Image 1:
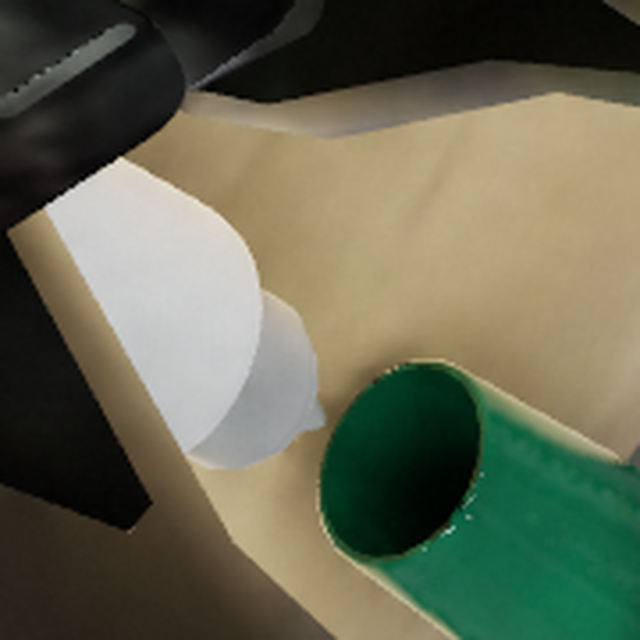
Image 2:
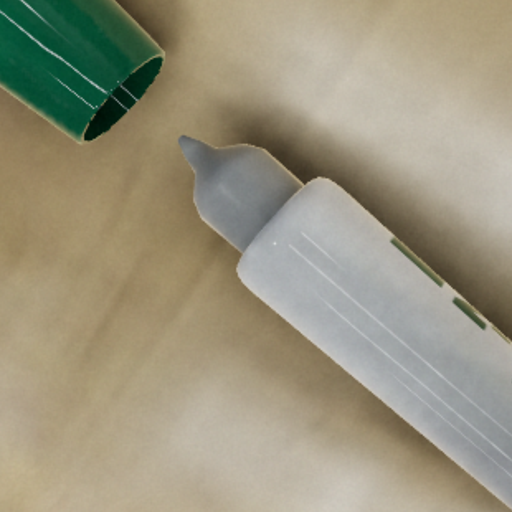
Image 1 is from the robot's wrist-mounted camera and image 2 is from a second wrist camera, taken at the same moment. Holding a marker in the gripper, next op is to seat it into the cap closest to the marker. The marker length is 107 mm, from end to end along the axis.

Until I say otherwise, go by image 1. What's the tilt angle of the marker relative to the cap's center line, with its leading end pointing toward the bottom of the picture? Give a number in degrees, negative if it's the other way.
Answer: -4
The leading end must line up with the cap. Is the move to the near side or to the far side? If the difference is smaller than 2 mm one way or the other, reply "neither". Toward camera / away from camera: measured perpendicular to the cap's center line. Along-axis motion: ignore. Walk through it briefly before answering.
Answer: Image 1: leading end at (319, 420), cap at (399, 459)
Image 2: leading end at (180, 138), cap at (123, 99)
Let g be the gap along the axis, d the offset away from image 1's camera, and s the offset downward in image 1
s ≈ 0.7 mm
In image 1 it looks 5.8 mm out along the axis: 0.73 g + 0.69 d = 5.8
In image 2 it looks 7.2 mm out along the axis: 0.98 g + 0.13 d - 0.12 s = 7.2
Solving: g = 7.3 mm, d = 0.6 mm
Answer: neither
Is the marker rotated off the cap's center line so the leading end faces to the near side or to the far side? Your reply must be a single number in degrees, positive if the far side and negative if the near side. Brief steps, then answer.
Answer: If it were straight, the marker would be seen about 49° from end-on
It's seen about 44° from end-on
Its rear end leans 49 - 44 = 5° to the near side, so its leading end points to the far side
Answer: +5
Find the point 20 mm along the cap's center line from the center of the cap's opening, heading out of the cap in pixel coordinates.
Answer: (202, 331)
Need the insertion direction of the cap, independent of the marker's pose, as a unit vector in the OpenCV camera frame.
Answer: [0.71, 0.55, 0.44]
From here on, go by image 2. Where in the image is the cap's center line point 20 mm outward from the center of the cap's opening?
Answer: (258, 215)
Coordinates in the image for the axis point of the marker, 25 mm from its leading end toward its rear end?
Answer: (338, 275)
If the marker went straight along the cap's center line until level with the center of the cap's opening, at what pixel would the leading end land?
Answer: (129, 93)
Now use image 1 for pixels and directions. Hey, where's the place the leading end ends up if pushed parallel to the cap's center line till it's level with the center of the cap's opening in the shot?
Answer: (388, 465)
